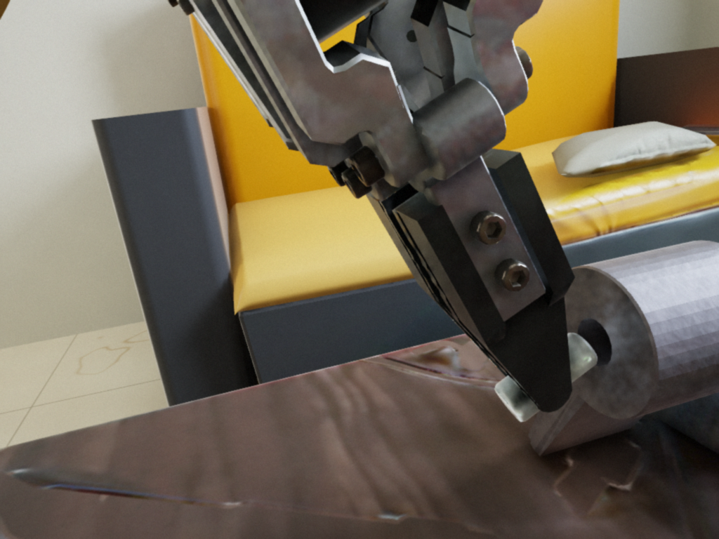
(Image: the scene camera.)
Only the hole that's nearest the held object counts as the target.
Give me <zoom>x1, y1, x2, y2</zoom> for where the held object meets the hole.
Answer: <zoom>500, 270, 660, 430</zoom>
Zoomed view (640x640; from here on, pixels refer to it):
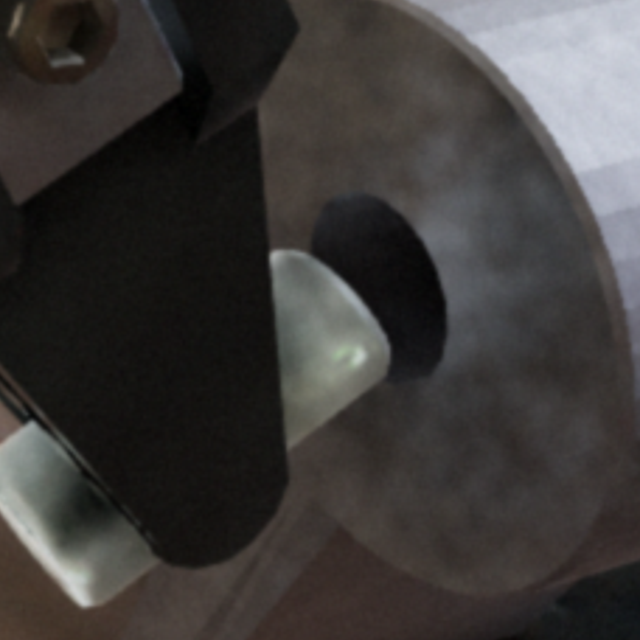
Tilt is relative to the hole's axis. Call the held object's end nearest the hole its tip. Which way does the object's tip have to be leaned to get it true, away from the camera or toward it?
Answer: Away
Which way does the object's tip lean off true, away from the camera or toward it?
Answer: Toward
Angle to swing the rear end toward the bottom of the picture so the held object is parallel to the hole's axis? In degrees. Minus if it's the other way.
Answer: -21.5
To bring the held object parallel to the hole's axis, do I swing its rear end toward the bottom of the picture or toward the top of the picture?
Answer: Up
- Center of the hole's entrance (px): (376, 288)
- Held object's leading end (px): (340, 304)
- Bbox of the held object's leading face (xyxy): [283, 242, 399, 368]
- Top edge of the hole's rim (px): (341, 192)
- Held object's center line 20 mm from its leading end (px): (62, 514)
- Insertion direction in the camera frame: [0.96, -0.19, 0.23]
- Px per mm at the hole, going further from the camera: 10.6
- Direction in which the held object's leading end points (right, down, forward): [0.80, -0.59, 0.03]
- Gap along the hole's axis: 0.3 cm
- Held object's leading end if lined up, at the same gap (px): (333, 299)
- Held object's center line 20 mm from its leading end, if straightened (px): (28, 386)
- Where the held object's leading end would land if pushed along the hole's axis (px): (383, 293)
